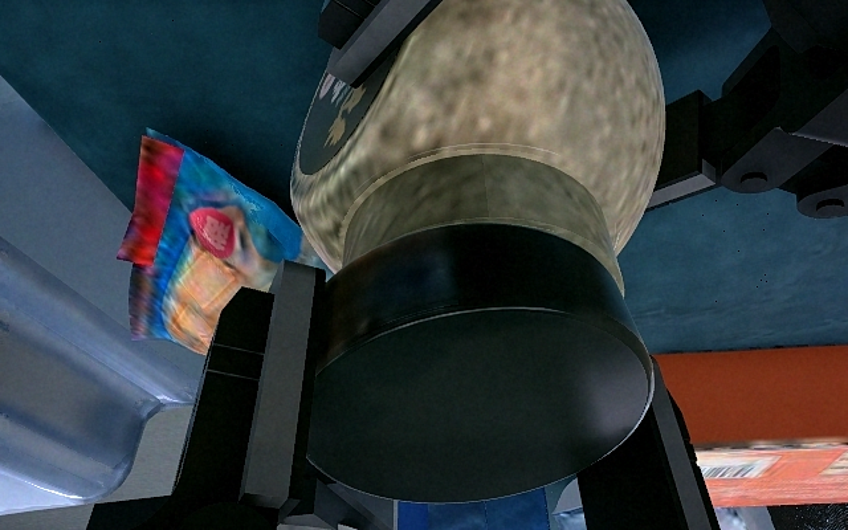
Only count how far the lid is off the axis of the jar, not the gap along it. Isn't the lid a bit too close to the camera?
No

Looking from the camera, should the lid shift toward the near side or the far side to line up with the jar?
Near side

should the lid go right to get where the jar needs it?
yes

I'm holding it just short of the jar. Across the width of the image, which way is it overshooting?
To the left.

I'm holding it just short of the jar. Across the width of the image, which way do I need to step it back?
To the right.

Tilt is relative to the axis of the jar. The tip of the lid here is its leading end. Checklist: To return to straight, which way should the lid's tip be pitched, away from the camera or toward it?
The tip should be pitched 6° toward the camera.

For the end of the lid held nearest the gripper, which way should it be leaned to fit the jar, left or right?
left

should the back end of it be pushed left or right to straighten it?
left

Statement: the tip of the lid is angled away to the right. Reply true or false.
false
